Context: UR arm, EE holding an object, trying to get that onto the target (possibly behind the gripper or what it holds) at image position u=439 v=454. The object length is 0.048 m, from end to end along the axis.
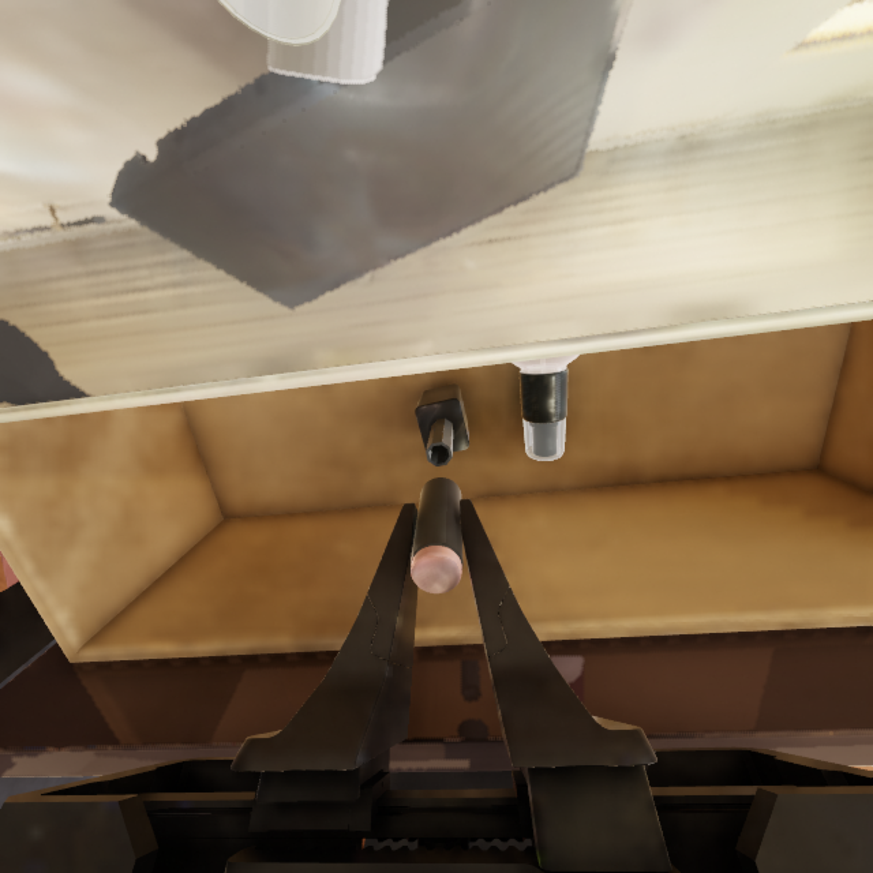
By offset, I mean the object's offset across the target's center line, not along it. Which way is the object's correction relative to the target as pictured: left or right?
Left

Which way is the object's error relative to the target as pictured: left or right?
Right

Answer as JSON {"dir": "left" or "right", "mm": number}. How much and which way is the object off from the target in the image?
{"dir": "right", "mm": 3}

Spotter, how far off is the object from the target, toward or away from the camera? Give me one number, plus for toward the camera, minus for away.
-8 mm

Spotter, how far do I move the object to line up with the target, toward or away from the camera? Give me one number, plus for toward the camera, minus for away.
+8 mm
